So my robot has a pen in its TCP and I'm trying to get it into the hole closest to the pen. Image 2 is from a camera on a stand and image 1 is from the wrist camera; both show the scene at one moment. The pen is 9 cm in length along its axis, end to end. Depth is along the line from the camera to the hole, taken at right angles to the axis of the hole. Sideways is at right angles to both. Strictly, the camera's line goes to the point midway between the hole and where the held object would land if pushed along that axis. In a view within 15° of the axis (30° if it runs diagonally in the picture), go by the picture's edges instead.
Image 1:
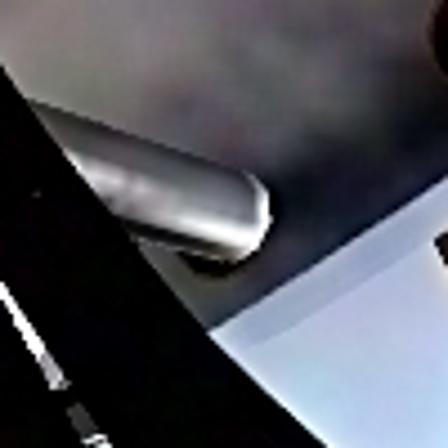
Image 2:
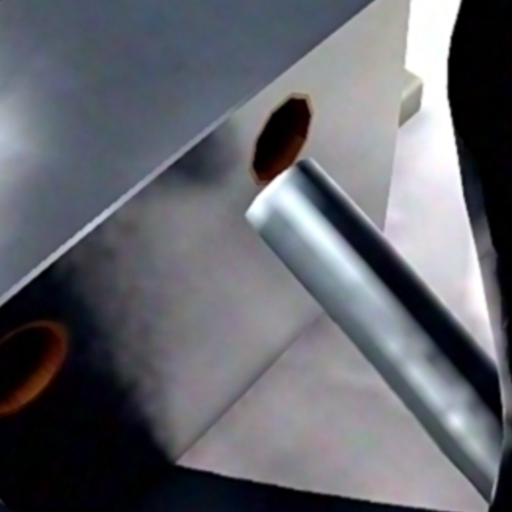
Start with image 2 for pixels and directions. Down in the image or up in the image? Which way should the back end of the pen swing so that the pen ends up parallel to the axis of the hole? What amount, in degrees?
up, 17°
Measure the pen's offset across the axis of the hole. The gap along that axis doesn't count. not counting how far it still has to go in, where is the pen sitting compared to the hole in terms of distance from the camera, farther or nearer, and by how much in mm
nearer, 5 mm
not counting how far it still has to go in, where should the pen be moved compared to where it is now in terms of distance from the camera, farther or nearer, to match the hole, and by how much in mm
farther, 5 mm
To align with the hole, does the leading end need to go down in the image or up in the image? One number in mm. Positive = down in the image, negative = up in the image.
-5
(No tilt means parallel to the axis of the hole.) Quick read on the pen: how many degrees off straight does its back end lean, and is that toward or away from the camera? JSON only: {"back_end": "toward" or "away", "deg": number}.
{"back_end": "away", "deg": 11}
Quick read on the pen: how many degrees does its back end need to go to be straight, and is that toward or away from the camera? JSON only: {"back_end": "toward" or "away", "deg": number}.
{"back_end": "toward", "deg": 11}
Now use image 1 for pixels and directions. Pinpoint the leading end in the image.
[233, 217]
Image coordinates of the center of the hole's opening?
[211, 229]
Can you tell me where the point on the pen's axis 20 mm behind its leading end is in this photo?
[103, 178]
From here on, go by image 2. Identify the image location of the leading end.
[278, 189]
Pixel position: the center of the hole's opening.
[282, 140]
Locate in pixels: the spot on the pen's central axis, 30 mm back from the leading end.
[469, 408]
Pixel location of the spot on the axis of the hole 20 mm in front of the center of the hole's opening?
[432, 223]
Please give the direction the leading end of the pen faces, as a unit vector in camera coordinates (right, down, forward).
[-0.61, -0.73, 0.30]
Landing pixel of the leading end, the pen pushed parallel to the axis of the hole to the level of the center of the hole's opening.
[241, 167]
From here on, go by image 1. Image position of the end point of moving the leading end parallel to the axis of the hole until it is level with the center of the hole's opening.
[262, 208]
